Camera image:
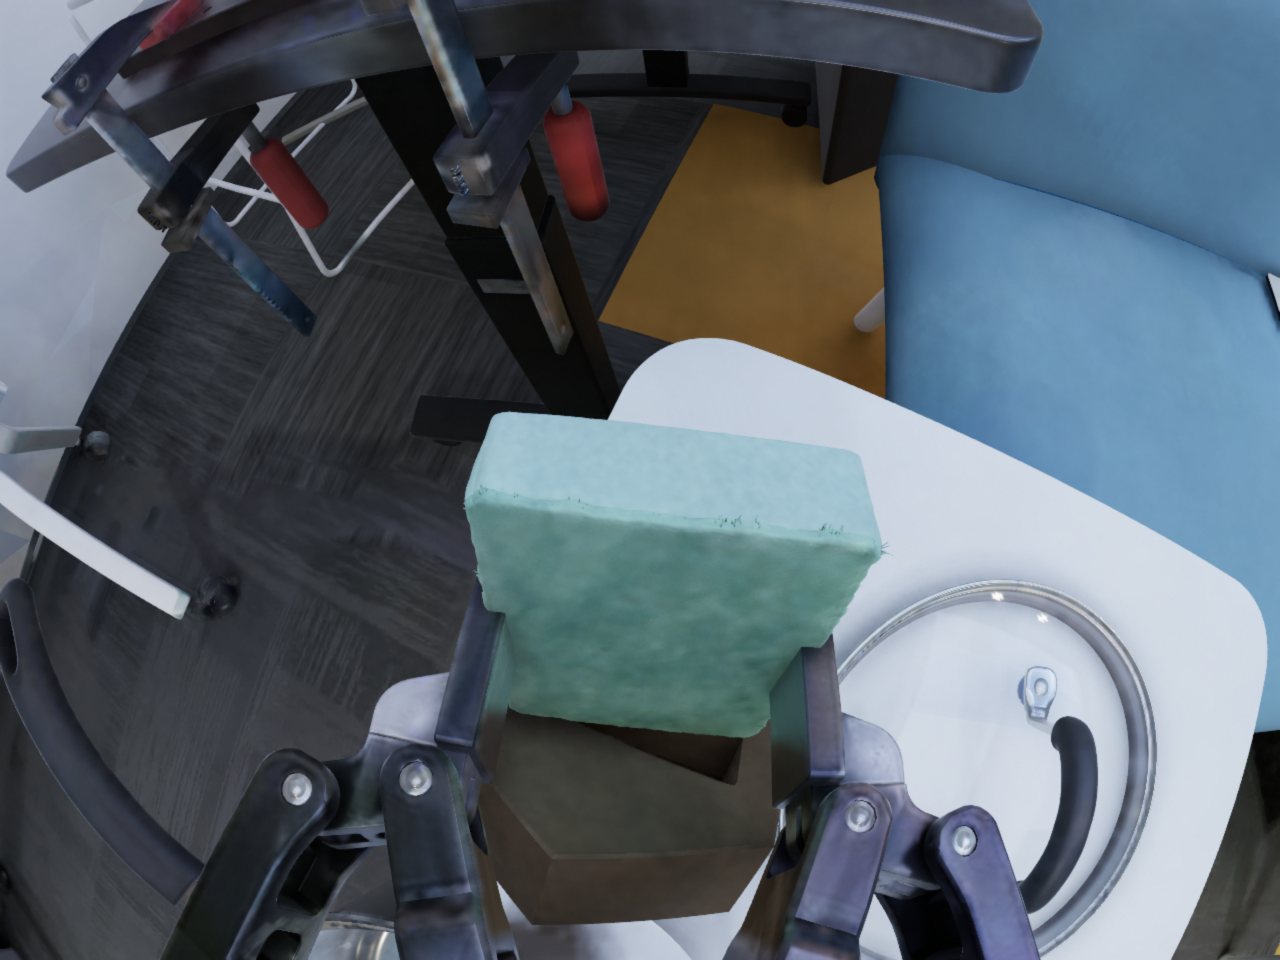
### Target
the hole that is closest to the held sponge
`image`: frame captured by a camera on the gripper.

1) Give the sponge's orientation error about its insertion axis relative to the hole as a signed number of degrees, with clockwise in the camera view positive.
-18°

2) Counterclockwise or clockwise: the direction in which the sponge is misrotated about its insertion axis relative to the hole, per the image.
counterclockwise

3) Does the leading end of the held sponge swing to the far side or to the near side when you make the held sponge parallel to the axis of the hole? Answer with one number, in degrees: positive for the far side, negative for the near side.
-29

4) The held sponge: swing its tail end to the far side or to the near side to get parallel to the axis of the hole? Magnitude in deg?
far side, 29 deg

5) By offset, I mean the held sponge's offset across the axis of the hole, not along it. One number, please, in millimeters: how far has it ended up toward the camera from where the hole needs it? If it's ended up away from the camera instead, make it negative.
+4.6 mm

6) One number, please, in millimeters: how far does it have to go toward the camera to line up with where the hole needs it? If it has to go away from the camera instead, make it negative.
-4.6 mm

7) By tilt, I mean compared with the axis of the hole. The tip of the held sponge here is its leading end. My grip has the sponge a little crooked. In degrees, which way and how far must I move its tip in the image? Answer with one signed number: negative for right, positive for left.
2°

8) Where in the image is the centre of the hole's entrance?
(628, 719)

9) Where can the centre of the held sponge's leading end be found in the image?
(635, 699)

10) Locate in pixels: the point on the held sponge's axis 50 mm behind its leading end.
(657, 593)

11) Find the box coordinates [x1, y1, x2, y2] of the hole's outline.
[509, 660, 742, 782]

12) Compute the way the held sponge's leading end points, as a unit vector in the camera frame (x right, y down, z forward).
[-0.09, 0.68, 0.72]

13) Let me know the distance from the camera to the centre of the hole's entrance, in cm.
16.6 cm

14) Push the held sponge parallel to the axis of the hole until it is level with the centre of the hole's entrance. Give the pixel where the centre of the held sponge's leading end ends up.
(625, 729)

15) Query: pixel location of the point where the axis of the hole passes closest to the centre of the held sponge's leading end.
(638, 688)
